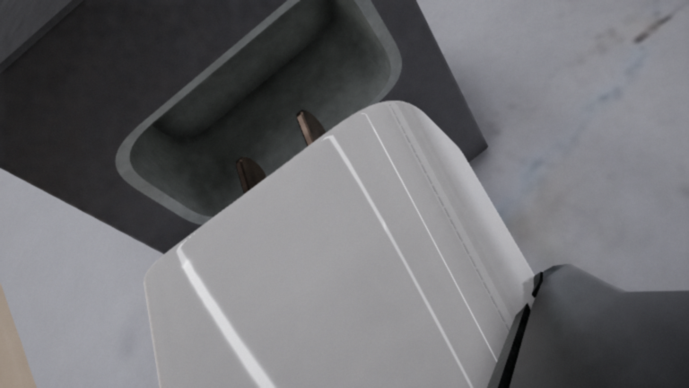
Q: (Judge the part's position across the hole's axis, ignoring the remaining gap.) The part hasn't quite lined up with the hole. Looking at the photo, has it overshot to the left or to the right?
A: It has overshot to the left.
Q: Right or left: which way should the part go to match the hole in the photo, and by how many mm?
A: Right, 0.9 mm
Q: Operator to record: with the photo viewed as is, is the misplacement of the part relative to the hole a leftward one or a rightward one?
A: Leftward
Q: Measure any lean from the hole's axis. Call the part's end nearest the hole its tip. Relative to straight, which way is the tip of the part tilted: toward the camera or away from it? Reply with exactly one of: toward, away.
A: toward
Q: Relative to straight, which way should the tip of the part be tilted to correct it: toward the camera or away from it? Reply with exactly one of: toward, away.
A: away
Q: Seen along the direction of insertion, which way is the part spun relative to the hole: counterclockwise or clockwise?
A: It's spun counterclockwise.
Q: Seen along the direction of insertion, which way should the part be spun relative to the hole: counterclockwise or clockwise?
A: It should be spun clockwise.
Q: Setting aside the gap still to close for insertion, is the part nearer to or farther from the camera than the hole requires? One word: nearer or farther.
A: nearer
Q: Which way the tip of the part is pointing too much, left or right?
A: It points too much to the right.
